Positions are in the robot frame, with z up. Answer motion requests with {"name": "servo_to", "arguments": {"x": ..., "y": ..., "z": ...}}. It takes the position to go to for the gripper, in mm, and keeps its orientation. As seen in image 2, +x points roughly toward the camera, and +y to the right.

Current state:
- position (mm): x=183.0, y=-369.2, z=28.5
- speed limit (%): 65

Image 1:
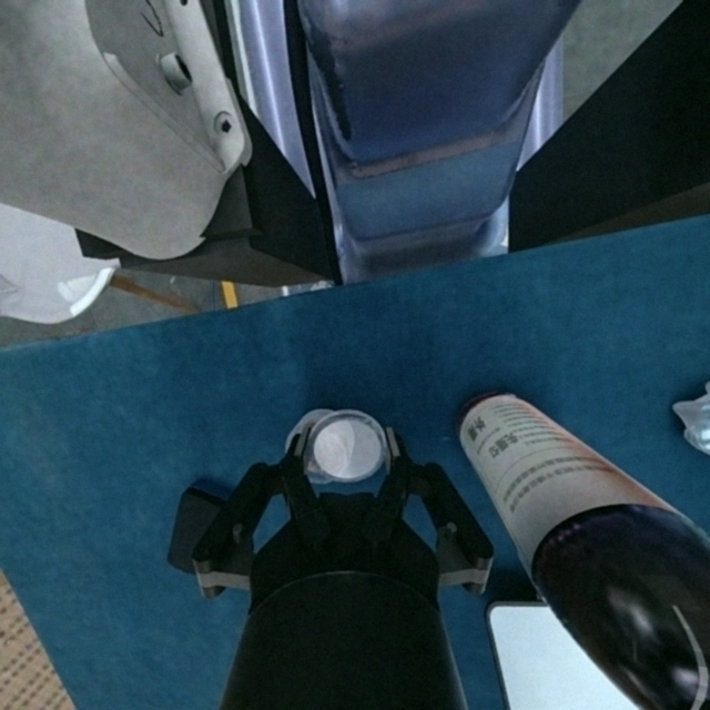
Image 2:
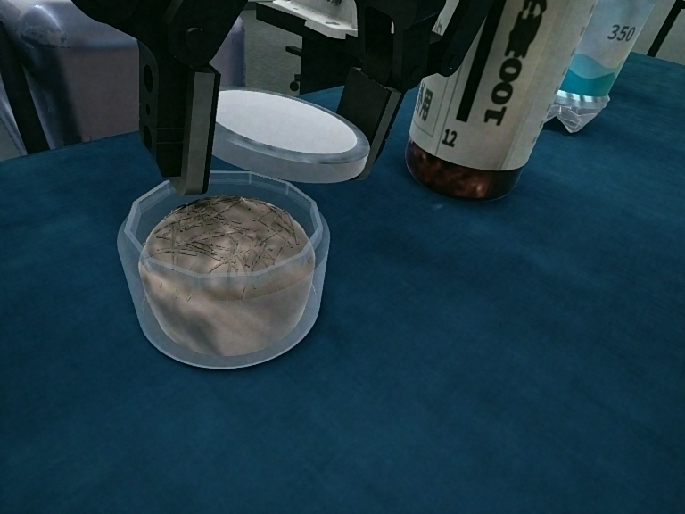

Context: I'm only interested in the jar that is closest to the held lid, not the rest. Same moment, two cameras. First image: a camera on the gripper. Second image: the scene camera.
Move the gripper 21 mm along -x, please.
{"name": "servo_to", "arguments": {"x": 162.0, "y": -369.2, "z": 28.5}}

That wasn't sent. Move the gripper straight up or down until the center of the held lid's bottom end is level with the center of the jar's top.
{"name": "servo_to", "arguments": {"x": 183.0, "y": -369.2, "z": 18.8}}
